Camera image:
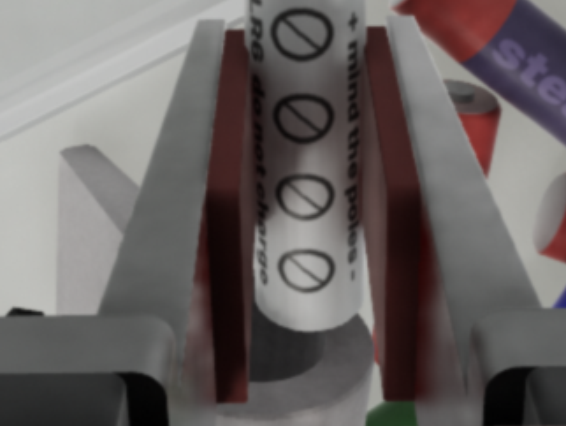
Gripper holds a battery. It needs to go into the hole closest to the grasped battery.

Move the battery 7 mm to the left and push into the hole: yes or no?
No. Tilt the battery's tail end 7° to the right and 2° away from the viewer, pivoting on its leading end. Then make that move, and guide it straight in.
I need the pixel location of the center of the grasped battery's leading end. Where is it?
(310, 310)
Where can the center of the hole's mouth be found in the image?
(251, 334)
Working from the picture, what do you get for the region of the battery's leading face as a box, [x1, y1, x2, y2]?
[261, 282, 359, 340]
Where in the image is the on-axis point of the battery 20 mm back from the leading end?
(307, 174)
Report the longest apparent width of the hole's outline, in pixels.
153
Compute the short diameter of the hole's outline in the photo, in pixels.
90
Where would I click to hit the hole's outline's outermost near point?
(244, 381)
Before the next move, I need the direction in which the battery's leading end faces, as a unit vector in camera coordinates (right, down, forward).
[0.03, 0.90, 0.44]
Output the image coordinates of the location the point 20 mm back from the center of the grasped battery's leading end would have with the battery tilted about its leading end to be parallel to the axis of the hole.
(326, 173)
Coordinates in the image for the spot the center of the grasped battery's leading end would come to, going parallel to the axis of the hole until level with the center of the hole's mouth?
(306, 339)
